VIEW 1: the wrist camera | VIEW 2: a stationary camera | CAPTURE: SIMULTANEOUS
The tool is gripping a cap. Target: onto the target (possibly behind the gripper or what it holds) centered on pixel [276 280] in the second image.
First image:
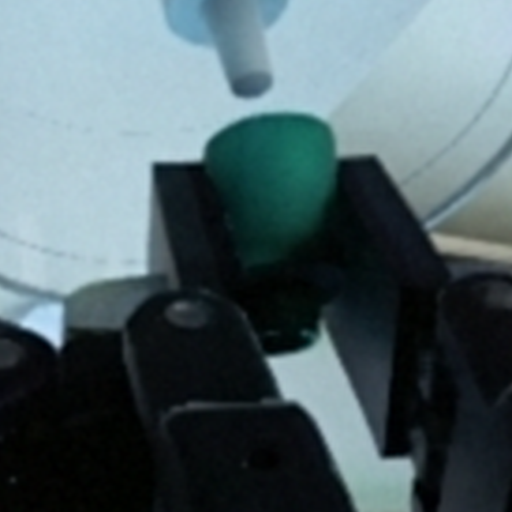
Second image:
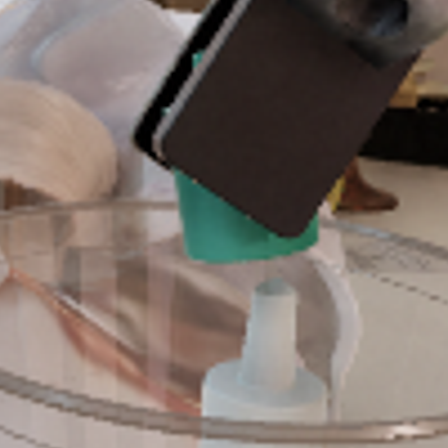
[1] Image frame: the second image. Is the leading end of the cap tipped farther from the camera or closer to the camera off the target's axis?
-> closer
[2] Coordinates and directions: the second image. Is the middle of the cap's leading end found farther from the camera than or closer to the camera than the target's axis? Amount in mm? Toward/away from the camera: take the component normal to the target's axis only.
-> closer, 2.3 mm
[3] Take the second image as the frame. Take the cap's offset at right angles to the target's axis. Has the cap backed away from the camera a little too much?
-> No
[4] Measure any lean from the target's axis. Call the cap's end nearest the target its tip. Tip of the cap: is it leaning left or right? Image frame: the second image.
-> Right.
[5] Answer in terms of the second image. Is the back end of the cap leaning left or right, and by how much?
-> Left, 12°
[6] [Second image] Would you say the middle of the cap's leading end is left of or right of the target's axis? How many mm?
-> left, 3.8 mm
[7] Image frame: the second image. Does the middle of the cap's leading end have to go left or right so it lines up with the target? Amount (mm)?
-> right, 3.8 mm
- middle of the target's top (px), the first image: (255, 93)
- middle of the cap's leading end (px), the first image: (267, 141)
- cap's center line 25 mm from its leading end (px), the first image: (278, 324)
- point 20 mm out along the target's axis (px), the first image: (294, 221)
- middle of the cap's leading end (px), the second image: (252, 251)
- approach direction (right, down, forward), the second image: [-0.07, 0.95, 0.30]
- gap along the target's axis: 4.6 mm
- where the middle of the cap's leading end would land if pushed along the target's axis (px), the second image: (249, 282)
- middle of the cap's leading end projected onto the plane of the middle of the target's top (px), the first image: (259, 113)
